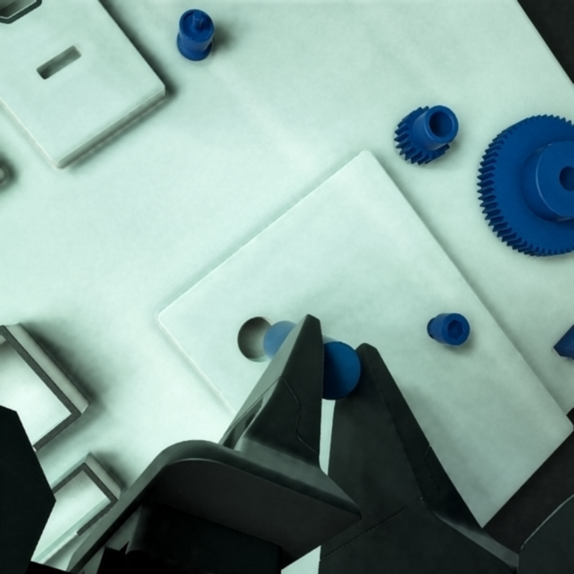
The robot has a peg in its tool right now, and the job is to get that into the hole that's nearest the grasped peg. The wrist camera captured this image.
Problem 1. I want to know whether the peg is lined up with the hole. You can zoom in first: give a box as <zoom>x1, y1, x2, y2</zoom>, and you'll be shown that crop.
<zoom>200, 280, 350, 430</zoom>
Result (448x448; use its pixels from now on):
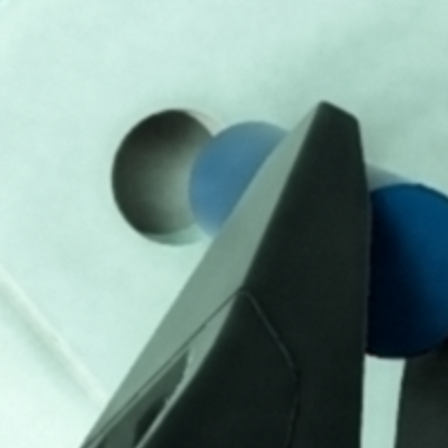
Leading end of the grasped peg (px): (252, 187)
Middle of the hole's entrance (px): (179, 177)
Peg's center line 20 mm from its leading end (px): (303, 216)
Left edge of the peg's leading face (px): (187, 188)
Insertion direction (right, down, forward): [-0.23, 0.04, 0.97]

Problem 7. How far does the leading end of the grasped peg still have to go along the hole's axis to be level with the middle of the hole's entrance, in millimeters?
Can't tell exactly from nearly end-on: roughly 5 to 26 mm. A look from the side would settle it.
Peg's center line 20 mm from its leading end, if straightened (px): (295, 199)
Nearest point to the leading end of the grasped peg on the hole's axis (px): (198, 182)
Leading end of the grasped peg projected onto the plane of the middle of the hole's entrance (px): (230, 181)

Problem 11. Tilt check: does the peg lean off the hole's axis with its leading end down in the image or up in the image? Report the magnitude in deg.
5° up

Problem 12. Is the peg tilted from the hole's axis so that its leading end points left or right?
Left

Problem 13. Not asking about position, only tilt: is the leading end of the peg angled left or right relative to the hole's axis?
Left

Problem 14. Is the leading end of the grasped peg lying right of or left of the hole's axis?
Right

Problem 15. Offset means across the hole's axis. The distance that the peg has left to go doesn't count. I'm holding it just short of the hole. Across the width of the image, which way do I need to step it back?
To the left.
